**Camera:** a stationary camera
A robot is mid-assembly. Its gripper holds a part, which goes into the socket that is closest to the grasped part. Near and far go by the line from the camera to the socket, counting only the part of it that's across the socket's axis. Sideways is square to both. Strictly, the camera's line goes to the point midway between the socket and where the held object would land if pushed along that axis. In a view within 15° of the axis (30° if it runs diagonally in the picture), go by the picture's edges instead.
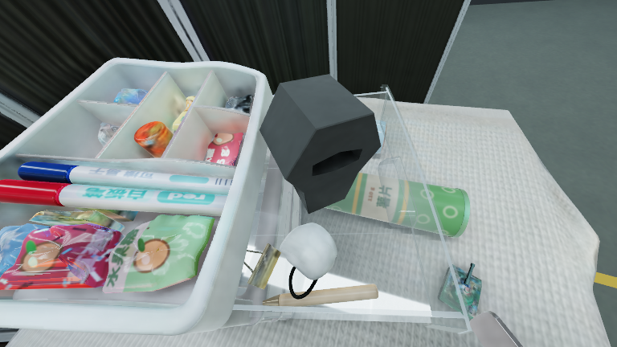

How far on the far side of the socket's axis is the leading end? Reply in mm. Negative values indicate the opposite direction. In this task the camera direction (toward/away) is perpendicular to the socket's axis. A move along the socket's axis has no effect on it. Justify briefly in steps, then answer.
Leading end at [478, 315], socket at [337, 161]
Gap along the axis ≈ 101.4 mm
Pushed straight in, it lands at [341, 150]
Its miss has a component of 6.8 px nearer to the camera
Scale that way ≈ 0.78 px/mm
Offset = 6.8 / 0.78 = 8.7 mm
Final answer: -8.7

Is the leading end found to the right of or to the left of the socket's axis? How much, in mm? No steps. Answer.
Right, 6.7 mm

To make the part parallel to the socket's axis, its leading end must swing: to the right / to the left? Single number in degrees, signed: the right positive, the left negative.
-5

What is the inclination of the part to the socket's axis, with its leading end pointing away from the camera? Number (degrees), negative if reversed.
17

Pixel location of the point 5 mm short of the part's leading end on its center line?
[490, 330]

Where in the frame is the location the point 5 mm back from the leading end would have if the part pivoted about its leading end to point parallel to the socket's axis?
[490, 329]
